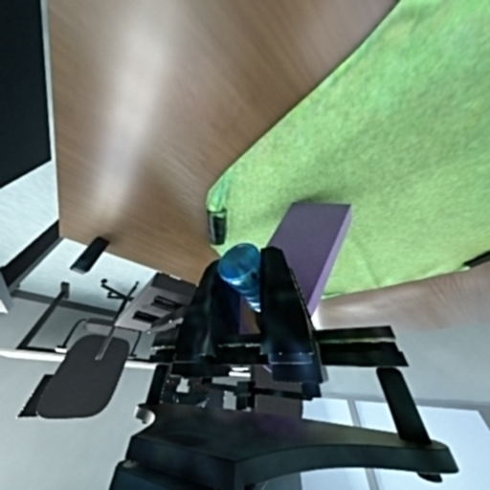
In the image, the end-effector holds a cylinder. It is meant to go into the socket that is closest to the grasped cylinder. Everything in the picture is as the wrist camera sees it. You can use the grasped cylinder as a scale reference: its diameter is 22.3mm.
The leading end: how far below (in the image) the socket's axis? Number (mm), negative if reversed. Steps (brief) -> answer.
Leading end at (263, 293), socket at (267, 309)
Gap along the axis ≈ 10.4 mm
Pushed straight in, it lands at (268, 299)
Its miss has a component of 9.4 px up in the image
Scale that way ≈ 1.53 px/mm
Offset = 9.4 / 1.53 = 6.1 mm
=> -6.1
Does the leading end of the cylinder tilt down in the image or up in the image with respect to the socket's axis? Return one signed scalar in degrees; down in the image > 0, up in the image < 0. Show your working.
Leading end at (263, 293)
30 mm back along its center line: (242, 265)
If it were straight, that would be at (241, 269)
The difference has a component of 3.5 px up in the image
At about 1.69 px/mm, that's 3.5 / 1.69 = 2.1 mm
Its rear end leans asin(2.1 / 30) = 4° that way, so its leading end points down in the image
=> 4
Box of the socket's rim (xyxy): [247, 289, 288, 332]
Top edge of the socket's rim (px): (265, 289)
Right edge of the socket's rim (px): (288, 305)
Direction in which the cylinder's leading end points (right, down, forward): [0.42, 0.65, 0.63]
